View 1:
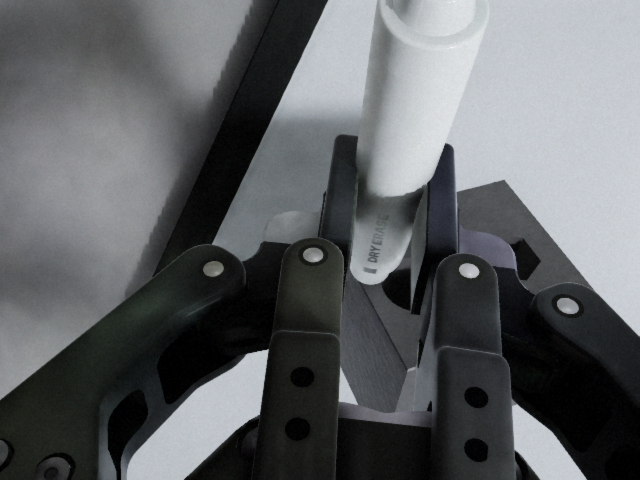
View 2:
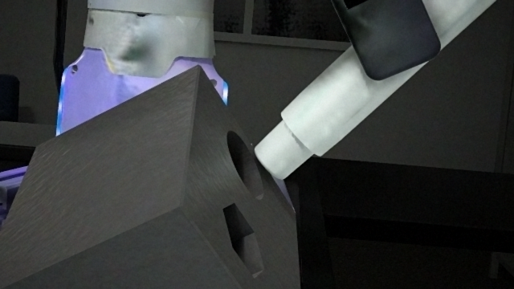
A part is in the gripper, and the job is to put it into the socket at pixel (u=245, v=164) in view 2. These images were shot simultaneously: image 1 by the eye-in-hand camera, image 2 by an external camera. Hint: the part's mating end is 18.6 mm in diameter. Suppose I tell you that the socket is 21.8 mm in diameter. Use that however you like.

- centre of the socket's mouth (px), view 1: [415, 283]
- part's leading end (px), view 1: [369, 266]
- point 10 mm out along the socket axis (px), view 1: [420, 264]
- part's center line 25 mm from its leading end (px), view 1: [377, 234]
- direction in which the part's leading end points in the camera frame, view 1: [-0.02, 0.41, 0.91]
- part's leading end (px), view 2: [267, 164]
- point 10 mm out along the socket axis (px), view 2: [276, 150]
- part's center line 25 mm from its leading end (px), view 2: [327, 109]
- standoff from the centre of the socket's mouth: 2.2 mm
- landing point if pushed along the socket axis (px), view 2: [261, 167]
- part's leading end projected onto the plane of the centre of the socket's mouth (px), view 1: [369, 270]
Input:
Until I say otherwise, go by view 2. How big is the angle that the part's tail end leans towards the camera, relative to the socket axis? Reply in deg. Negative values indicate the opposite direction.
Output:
0
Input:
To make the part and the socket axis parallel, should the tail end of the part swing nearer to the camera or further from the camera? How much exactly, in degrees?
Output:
0°
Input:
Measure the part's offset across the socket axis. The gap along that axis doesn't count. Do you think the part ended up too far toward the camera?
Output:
No
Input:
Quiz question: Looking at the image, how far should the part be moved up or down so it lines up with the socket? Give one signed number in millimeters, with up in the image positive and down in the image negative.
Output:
+2.8 mm
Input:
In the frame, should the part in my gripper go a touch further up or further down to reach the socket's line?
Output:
up
